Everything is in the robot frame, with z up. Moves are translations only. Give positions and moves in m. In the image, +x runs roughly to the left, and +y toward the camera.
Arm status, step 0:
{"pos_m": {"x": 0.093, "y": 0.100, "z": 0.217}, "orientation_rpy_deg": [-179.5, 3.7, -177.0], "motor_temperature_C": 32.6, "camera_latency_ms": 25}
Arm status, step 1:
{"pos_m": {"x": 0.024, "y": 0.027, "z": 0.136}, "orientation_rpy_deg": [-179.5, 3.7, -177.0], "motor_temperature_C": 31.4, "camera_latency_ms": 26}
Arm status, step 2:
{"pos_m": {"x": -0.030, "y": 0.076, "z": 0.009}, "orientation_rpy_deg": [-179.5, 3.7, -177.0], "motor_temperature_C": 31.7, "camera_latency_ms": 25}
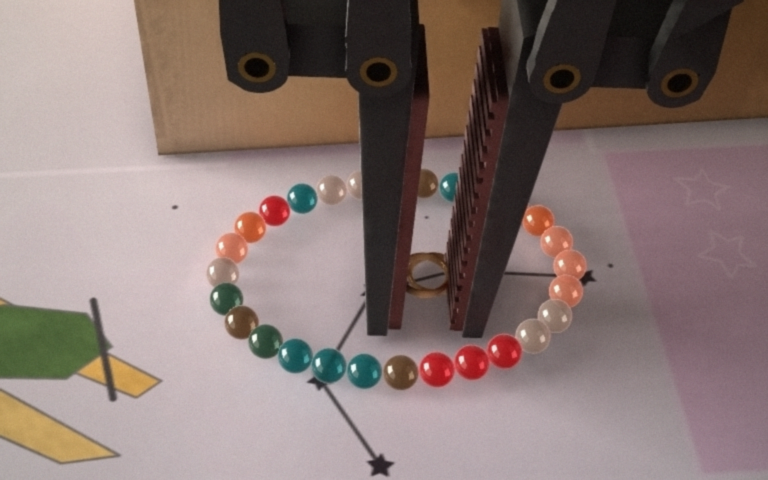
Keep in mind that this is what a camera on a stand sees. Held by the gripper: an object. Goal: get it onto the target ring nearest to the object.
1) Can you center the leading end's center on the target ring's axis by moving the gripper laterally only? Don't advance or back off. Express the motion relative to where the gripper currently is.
{"x": -0.002, "y": -0.004, "z": 0.000}

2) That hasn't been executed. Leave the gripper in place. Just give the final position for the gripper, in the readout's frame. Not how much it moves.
{"x": -0.030, "y": 0.076, "z": 0.009}

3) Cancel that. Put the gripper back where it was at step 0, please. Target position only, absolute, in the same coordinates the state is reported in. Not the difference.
{"x": 0.093, "y": 0.100, "z": 0.217}
